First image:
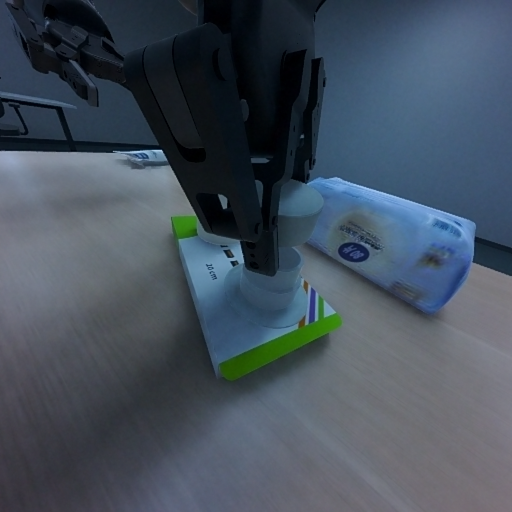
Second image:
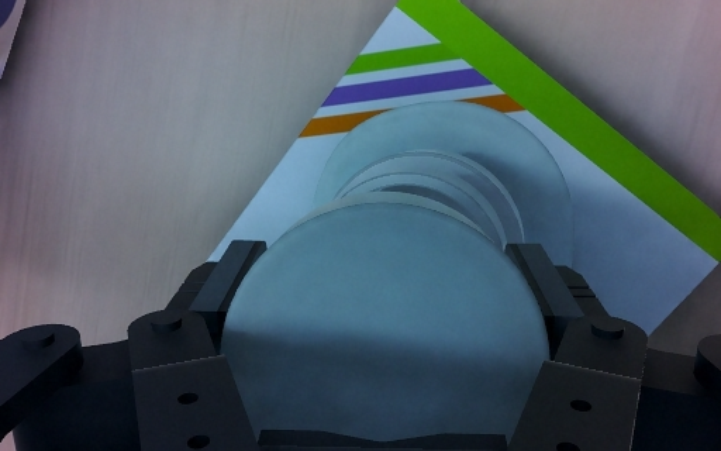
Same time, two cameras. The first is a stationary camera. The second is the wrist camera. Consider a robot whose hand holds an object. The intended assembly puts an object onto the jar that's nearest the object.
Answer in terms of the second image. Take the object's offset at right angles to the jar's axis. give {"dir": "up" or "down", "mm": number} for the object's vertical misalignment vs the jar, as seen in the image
{"dir": "down", "mm": 6.8}

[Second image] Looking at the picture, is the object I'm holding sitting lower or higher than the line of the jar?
lower

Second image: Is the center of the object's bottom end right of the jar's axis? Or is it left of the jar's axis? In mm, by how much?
0.0 mm

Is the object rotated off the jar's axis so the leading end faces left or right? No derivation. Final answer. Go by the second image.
left

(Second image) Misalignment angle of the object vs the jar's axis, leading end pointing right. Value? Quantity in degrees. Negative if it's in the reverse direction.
-10.7

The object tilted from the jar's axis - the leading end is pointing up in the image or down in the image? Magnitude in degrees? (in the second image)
down, 0.7°
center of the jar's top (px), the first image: [277, 253]
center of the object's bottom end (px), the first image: [276, 222]
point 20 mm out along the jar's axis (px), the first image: [283, 231]
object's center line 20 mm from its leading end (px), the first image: [282, 197]
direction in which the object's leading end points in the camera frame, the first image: [-0.10, 0.70, 0.71]
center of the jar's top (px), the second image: [405, 270]
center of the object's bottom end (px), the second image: [384, 330]
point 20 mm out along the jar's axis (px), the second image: [389, 290]
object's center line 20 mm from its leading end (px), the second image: [383, 362]
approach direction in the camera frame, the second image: [0.22, -0.13, 0.97]
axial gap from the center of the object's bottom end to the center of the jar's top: 24.7 mm
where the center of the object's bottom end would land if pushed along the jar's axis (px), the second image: [405, 300]
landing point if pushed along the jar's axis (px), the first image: [269, 250]
